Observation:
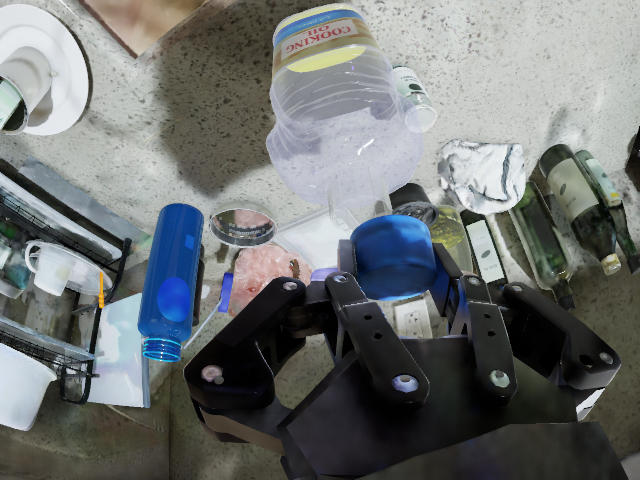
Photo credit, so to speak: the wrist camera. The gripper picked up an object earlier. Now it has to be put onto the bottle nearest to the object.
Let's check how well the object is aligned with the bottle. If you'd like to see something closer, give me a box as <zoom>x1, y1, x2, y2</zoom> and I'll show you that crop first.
<zoom>300, 150, 480, 330</zoom>
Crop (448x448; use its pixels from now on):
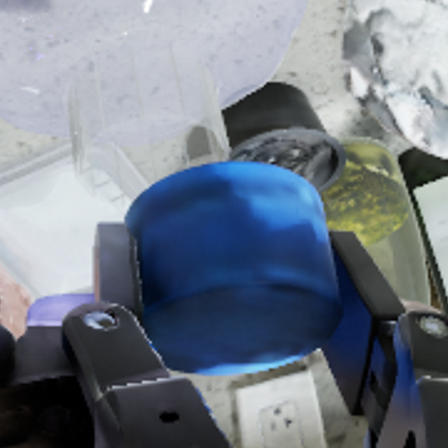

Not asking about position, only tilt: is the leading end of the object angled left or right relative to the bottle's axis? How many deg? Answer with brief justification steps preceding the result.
Leading end at (222, 218)
20 mm back along its center line: (232, 305)
If it were straight, that would be at (240, 304)
The difference has a component of 7.6 px left
At about 5.12 px/mm, that's 7.6 / 5.12 = 1.5 mm
Its rear end leans asin(1.5 / 20) = 4° that way, so its leading end points right
So: 4° right

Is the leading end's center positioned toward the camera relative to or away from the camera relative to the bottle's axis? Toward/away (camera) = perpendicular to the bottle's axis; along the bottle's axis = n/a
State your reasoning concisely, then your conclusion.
Leading end at (222, 218), bottle at (152, 164)
Gap along the axis ≈ 22.1 mm
Pushed straight on, it lands at (204, 134)
Its miss has a component of 19.1 px toward the camera
Scale that way ≈ 2.65 px/mm
Offset = 19.1 / 2.65 = 7.2 mm
So: toward
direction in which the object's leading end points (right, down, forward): [0.01, -0.85, 0.53]
